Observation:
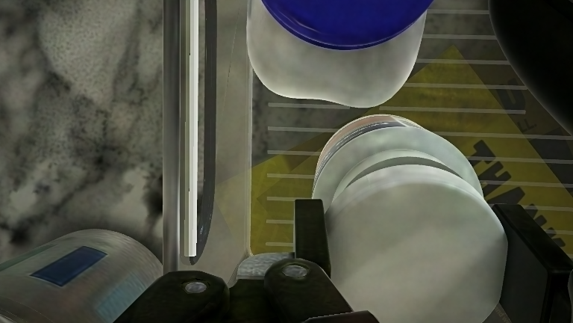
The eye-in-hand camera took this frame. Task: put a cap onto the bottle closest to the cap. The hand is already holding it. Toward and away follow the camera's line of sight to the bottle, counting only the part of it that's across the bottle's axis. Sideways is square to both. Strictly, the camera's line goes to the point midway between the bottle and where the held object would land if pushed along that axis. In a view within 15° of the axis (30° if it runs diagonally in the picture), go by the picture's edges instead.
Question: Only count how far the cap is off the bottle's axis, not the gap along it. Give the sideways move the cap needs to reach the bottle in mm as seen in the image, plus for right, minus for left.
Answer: +2.0 mm
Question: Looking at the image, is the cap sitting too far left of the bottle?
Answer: Yes
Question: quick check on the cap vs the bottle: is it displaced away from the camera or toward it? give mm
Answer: away from the camera, 2.2 mm
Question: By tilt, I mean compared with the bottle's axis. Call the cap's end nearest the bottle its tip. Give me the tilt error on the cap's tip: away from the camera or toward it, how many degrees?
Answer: Toward the camera, 10.9°
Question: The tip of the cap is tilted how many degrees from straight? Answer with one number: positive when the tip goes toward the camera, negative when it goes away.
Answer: +10.9°
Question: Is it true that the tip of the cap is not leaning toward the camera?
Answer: No
